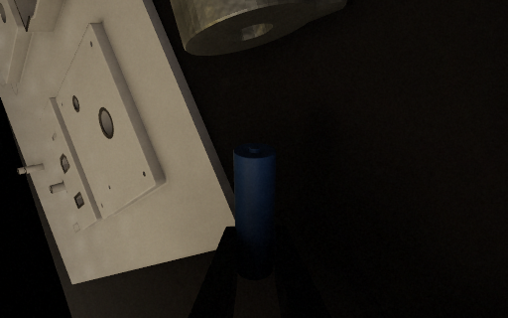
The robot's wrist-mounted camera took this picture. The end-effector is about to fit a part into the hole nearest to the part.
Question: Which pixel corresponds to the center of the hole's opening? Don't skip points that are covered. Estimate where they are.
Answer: (250, 32)
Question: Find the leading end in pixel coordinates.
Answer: (254, 147)
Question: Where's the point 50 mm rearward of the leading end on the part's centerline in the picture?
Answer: (254, 267)
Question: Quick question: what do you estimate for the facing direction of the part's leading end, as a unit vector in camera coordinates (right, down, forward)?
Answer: [0.00, -0.92, -0.38]
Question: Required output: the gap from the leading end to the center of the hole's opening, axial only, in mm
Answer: 36.6 mm
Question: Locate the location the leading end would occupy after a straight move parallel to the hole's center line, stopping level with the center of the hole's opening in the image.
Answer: (224, 39)
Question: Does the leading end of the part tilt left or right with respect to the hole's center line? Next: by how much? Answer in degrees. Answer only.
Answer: right, 15 deg
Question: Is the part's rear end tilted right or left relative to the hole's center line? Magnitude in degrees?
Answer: left, 15 deg
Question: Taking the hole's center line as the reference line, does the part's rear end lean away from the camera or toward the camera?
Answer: away
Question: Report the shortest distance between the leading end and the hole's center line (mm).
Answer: 8.8 mm
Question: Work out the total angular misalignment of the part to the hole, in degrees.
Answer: 23 deg
